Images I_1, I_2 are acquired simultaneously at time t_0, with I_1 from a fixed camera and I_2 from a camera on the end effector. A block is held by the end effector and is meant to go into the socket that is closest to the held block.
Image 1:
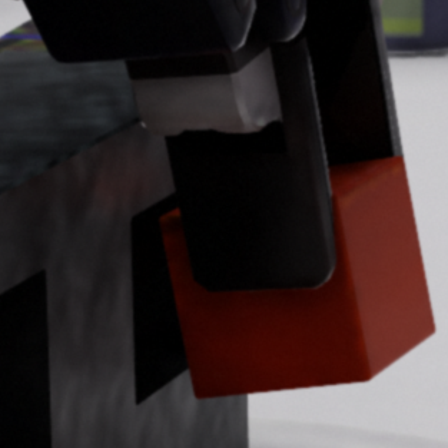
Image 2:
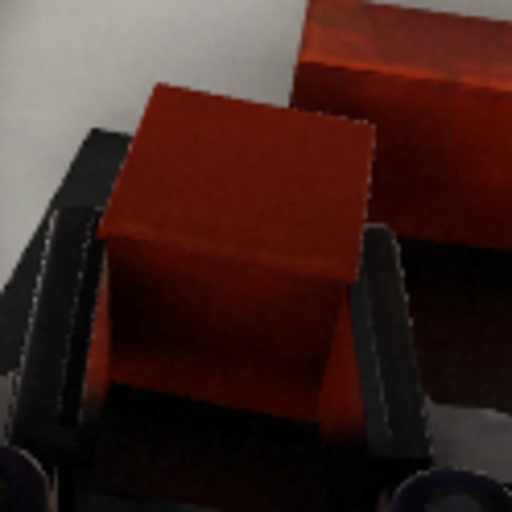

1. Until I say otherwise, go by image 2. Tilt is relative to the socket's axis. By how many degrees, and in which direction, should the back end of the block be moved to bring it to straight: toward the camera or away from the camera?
11°, away from the camera

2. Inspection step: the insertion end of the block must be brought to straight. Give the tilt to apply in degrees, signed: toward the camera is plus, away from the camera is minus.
11°

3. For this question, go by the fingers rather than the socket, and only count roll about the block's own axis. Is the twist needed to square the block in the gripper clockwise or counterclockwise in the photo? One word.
counterclockwise

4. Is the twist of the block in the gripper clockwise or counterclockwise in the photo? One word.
clockwise

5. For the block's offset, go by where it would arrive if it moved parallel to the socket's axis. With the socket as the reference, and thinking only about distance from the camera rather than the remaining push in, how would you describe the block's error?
Closer to the camera than the target

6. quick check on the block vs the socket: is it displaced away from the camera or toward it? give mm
toward the camera, 1.5 mm

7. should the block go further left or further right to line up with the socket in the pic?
further left
